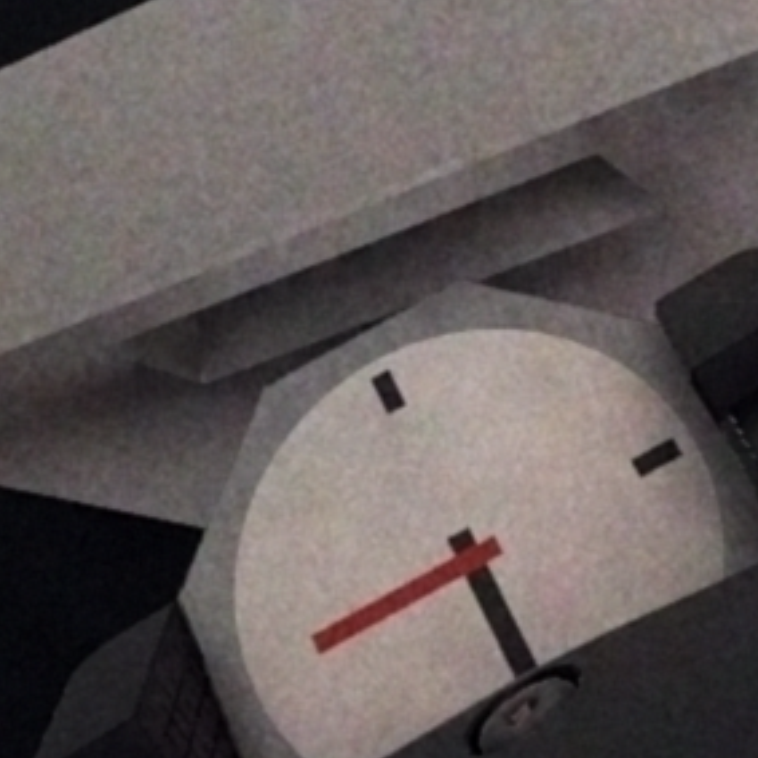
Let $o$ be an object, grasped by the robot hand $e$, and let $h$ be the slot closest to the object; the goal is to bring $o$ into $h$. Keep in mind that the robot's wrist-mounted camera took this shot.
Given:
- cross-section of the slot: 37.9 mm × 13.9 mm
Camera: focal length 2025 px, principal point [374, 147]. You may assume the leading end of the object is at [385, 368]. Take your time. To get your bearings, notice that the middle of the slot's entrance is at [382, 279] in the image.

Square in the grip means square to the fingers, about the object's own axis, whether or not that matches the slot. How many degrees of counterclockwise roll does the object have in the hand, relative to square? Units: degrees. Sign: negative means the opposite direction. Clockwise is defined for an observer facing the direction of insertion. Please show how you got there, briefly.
Across its leading end, its midline runs from [272, 431] to [498, 305]
Square in the fingers, that would run from [276, 435] to [495, 300]
So it's rolled about 5° clockwise
Answer: -5
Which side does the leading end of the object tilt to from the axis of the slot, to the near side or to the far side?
far side
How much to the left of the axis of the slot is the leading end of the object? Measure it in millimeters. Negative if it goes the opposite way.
1.2
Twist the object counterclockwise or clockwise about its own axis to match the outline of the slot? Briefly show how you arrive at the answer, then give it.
Across its leading end, its midline runs from [272, 431] to [498, 305]
Matched to the slot, that would run from [285, 440] to [488, 294]
So it's rolled about 13° clockwise
Answer: counterclockwise
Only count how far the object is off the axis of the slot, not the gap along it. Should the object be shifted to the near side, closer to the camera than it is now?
Yes
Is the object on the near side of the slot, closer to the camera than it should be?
No
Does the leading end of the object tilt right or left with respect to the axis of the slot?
left
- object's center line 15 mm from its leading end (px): [475, 550]
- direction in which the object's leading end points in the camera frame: [-0.39, -0.72, 0.57]
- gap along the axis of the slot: 5.1 mm
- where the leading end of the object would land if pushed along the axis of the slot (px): [369, 299]
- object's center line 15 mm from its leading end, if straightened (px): [433, 581]
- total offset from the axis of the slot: 3.8 mm
